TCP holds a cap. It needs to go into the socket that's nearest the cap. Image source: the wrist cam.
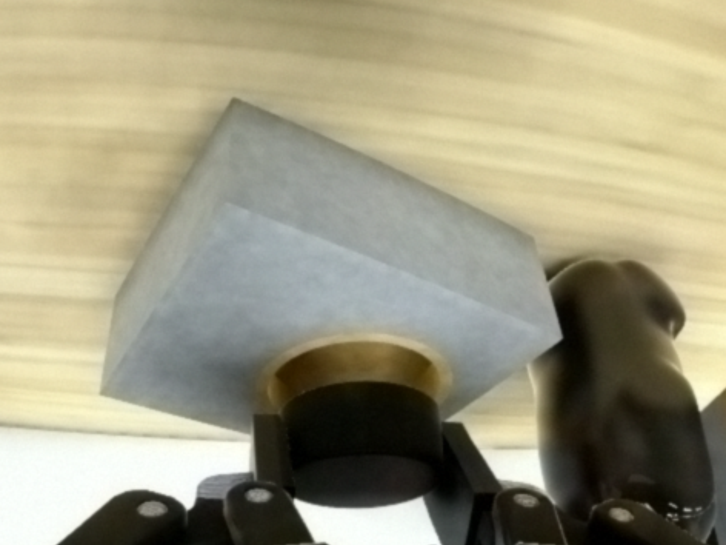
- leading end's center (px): [358, 418]
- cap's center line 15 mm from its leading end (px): [360, 477]
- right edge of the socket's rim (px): [440, 384]
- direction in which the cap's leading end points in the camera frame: [0.03, -0.84, 0.54]
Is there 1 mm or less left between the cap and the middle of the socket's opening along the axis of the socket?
no
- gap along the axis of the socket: 11.6 mm
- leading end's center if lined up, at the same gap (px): [357, 431]
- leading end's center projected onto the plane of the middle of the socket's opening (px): [356, 377]
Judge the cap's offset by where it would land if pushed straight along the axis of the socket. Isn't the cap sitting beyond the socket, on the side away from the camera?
No
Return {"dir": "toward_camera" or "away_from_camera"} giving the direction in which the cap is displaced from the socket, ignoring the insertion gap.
{"dir": "toward_camera"}
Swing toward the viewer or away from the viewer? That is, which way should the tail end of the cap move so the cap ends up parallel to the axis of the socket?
toward
